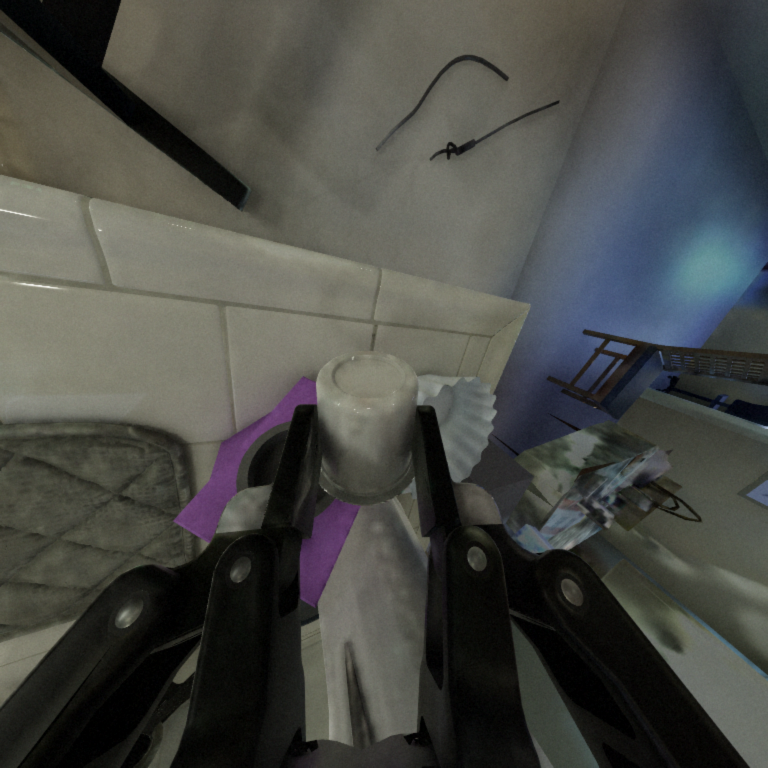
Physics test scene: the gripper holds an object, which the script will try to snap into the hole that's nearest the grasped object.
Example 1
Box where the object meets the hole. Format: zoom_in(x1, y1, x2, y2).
zoom_in(160, 270, 480, 590)
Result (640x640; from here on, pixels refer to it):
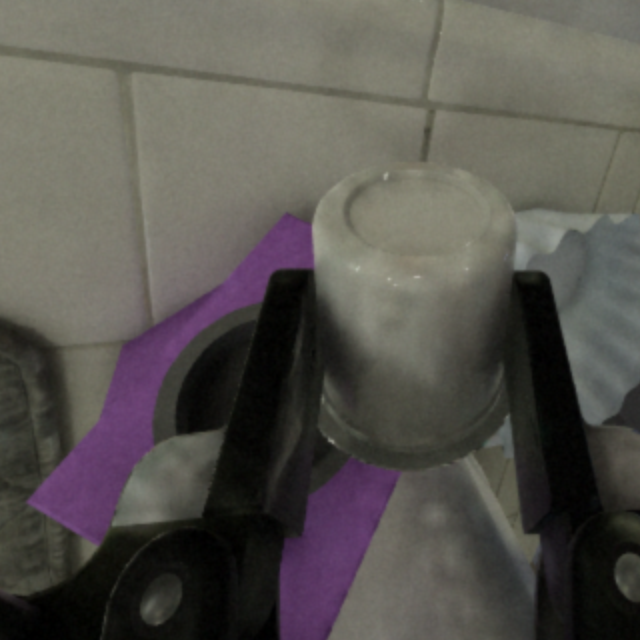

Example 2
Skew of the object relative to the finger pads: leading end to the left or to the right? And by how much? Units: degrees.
left, 1°

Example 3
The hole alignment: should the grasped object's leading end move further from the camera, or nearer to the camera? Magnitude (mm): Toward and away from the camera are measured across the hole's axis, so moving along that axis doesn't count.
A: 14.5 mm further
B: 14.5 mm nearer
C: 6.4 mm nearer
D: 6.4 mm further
A

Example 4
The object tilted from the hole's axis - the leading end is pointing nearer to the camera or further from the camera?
nearer

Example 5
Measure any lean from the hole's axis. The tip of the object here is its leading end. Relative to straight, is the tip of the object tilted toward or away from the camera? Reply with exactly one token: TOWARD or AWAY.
TOWARD

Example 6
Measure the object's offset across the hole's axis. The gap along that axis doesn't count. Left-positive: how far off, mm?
-36.7 mm

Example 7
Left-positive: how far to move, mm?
36.7 mm

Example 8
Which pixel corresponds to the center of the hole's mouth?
[269, 392]

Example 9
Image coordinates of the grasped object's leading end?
[412, 362]

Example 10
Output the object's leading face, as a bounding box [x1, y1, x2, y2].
[303, 286, 517, 472]

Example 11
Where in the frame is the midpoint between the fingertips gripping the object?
[413, 291]

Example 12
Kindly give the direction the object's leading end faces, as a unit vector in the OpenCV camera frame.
[-0.07, 0.78, 0.62]

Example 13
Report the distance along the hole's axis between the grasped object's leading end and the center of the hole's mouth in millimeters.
38.9 mm

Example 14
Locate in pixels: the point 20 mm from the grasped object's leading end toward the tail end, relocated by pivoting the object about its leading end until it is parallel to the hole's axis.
[421, 327]

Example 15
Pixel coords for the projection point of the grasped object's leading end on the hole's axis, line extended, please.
[241, 342]

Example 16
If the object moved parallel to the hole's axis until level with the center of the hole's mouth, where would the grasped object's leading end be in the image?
[401, 407]
